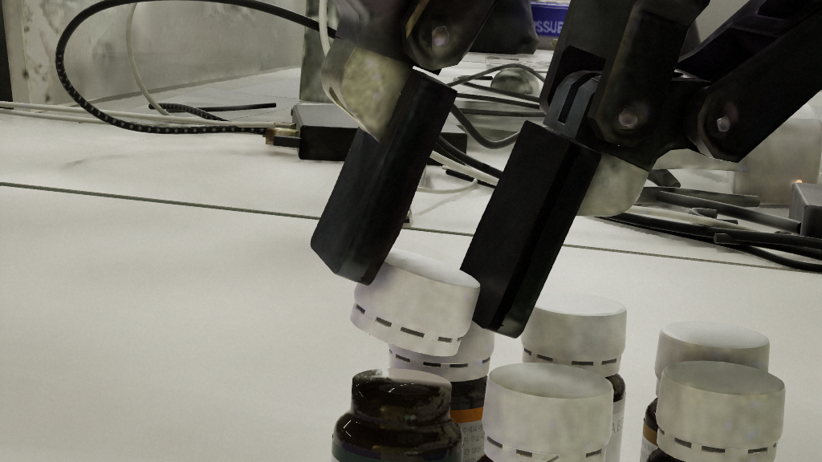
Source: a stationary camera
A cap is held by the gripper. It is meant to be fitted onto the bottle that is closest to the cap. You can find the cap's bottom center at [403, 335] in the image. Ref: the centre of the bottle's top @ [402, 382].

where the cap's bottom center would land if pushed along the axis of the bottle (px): [400, 378]
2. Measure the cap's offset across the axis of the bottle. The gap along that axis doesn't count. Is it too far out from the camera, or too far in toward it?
Too far out from the camera, 2.3 mm.
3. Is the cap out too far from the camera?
Yes
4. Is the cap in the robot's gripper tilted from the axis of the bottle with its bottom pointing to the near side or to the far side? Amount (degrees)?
1° to the near side
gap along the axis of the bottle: 8.3 mm
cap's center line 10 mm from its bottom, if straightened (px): [406, 281]
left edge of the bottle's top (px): [351, 378]
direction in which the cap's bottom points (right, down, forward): [-0.31, 0.94, 0.15]
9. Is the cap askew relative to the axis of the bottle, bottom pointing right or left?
left
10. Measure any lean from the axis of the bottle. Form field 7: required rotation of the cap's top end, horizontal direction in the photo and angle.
Left, 14°
